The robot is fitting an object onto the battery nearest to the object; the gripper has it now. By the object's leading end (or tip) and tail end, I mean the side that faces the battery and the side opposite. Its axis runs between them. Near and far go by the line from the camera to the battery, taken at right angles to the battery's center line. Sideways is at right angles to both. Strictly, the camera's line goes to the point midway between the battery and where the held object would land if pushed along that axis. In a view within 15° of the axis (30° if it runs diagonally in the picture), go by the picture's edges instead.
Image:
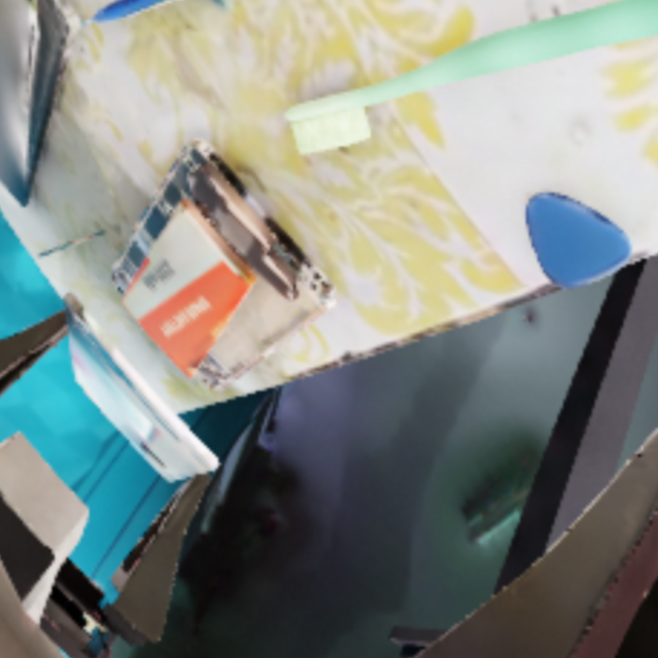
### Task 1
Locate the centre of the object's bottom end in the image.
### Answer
(128, 402)
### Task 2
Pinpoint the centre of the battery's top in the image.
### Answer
(181, 303)
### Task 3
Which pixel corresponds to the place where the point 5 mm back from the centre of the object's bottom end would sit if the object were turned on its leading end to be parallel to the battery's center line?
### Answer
(122, 410)
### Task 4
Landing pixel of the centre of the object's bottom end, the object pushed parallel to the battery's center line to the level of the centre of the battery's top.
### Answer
(179, 340)
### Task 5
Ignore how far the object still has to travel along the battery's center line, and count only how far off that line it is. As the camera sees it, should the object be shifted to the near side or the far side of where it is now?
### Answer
the near side
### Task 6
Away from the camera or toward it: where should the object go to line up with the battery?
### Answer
Toward it
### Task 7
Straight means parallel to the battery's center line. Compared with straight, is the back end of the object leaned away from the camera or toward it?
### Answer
Away from the camera
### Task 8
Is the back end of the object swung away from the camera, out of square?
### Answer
Yes
